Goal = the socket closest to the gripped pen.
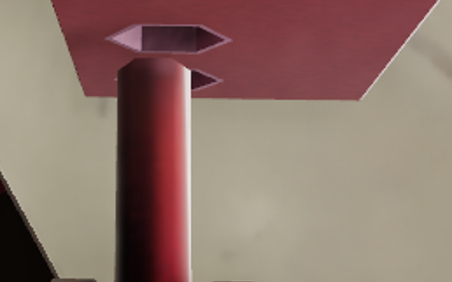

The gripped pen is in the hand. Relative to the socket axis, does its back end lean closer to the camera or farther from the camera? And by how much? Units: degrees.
Closer, 10 degrees
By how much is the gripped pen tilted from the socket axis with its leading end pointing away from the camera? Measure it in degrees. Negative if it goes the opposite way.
10
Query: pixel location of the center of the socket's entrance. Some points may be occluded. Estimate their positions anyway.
[168, 39]
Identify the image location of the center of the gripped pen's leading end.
[154, 57]
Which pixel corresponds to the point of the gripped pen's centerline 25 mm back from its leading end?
[153, 226]
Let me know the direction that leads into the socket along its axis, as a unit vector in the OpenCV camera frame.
[0.01, -0.99, 0.11]
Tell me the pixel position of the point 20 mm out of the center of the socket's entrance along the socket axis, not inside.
[166, 177]
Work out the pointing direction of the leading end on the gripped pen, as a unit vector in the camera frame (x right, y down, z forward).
[0.00, -0.96, 0.28]
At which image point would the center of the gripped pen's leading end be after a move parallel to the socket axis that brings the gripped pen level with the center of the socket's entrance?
[154, 39]
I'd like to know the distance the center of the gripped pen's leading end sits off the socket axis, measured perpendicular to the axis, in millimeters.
2 mm
